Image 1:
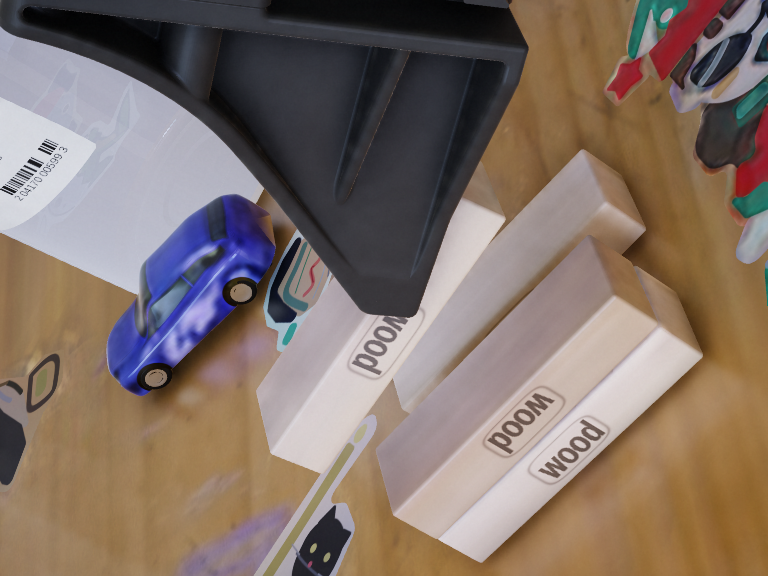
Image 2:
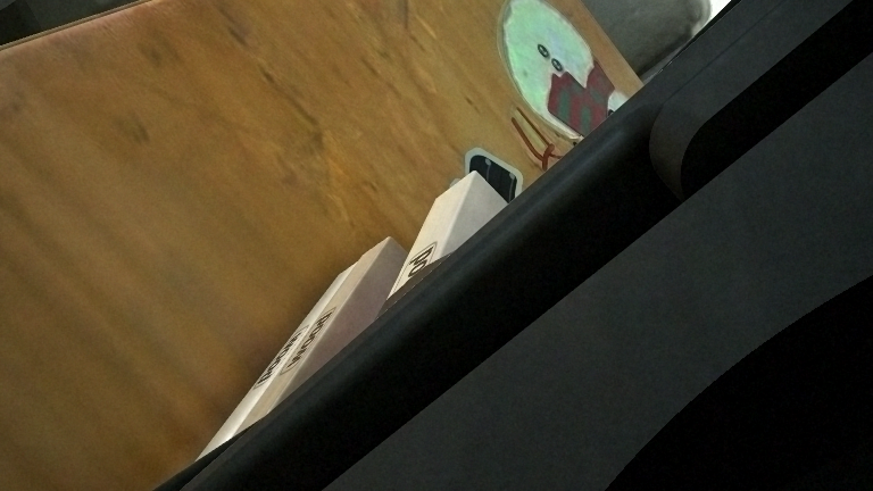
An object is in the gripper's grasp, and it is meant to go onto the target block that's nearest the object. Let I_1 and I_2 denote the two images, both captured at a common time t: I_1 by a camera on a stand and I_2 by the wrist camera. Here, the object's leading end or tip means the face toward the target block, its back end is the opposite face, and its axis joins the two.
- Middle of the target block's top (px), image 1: (489, 374)
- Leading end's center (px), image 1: (403, 320)
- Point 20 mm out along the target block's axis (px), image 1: (425, 335)
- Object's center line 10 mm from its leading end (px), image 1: (365, 304)
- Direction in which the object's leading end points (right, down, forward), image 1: [0.83, 0.36, 0.42]
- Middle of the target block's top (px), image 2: (360, 364)
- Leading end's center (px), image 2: (429, 331)
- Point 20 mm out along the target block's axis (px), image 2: (409, 339)
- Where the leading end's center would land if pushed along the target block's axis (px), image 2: (360, 366)
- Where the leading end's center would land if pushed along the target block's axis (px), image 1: (490, 373)
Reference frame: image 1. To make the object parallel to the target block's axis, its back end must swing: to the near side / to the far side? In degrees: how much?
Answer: 4° to the near side
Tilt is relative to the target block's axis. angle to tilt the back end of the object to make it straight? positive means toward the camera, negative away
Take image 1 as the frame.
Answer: +4°
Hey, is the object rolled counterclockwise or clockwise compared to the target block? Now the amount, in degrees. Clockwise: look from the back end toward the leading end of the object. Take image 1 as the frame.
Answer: 2° counterclockwise
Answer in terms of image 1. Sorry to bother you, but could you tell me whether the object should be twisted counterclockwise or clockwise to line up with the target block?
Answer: Clockwise
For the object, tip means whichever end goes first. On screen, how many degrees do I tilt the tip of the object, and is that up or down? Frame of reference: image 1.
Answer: 7°, down
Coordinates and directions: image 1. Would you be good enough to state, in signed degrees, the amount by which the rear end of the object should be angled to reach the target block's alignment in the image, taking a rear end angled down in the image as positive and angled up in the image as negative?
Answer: -7°
